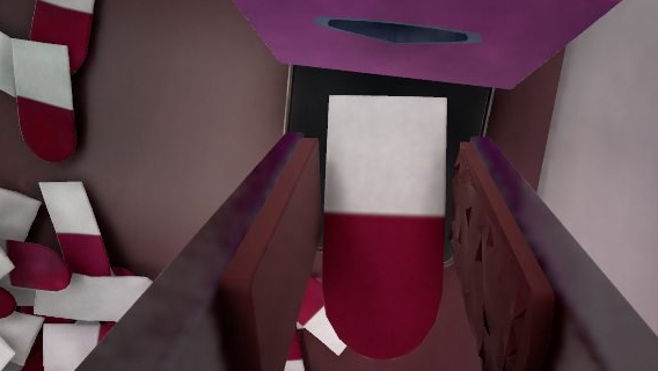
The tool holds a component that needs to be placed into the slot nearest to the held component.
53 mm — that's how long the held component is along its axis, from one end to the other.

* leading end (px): (387, 97)
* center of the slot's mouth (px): (396, 34)
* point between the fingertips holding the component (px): (384, 189)
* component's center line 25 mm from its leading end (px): (383, 218)
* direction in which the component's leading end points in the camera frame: [0.03, -1.00, 0.02]
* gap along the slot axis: 13.4 mm
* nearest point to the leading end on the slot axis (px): (388, 97)
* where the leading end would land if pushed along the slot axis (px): (395, 34)
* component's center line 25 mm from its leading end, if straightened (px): (371, 218)
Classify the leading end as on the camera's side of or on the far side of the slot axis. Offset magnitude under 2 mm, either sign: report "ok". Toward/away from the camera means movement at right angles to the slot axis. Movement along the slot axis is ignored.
ok
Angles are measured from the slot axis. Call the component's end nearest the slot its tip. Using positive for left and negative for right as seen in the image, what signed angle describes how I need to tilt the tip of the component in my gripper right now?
-6°
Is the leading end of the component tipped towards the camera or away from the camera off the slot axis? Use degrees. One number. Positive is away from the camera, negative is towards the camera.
-2
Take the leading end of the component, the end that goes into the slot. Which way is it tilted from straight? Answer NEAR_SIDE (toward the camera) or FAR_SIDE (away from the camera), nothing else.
NEAR_SIDE
